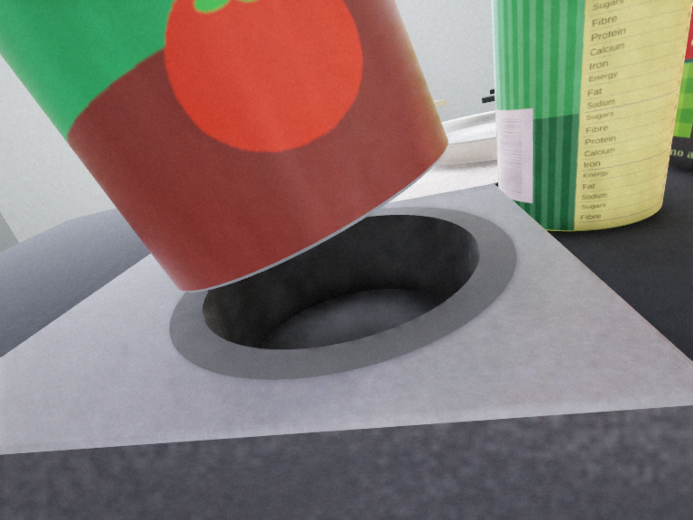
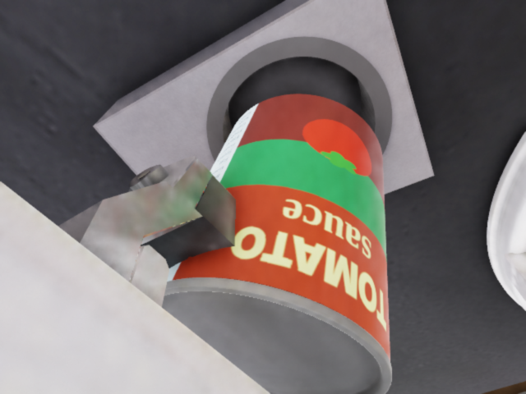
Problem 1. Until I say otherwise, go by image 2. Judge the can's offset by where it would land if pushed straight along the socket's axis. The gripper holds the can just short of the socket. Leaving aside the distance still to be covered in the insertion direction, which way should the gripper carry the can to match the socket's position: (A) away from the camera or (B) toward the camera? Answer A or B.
B

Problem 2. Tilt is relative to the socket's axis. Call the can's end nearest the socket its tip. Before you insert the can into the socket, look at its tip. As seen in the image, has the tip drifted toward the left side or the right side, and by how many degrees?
The right side, 14 degrees

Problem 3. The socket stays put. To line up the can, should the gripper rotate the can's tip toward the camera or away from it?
Rotate the tip 4° away from the camera.

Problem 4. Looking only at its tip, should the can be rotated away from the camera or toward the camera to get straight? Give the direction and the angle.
Away from the camera, 4°
